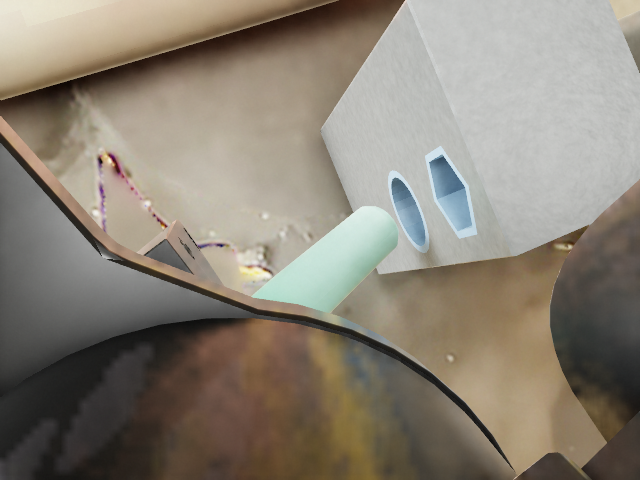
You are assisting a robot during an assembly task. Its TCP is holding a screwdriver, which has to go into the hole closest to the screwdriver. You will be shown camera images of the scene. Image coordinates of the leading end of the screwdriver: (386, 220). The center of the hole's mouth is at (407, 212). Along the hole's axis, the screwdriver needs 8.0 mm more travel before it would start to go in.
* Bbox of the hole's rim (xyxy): [391, 177, 425, 246]
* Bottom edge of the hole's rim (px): (422, 246)

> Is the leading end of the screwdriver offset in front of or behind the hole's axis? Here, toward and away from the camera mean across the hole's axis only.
In front

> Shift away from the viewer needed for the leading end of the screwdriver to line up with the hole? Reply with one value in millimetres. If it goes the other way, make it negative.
5.8
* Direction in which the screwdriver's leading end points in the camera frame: [0.70, -0.59, 0.40]
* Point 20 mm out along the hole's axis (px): (341, 239)

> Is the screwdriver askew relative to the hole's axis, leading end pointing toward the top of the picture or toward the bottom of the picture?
Up

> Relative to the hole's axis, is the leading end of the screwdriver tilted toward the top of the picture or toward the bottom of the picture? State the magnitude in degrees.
Up, 17 degrees
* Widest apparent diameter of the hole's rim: 74 px
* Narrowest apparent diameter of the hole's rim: 21 px

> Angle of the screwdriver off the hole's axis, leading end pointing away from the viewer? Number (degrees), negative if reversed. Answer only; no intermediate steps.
15
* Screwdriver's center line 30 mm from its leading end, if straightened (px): (281, 263)
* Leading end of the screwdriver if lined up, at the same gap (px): (381, 222)
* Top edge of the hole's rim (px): (393, 177)
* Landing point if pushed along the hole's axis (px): (413, 209)
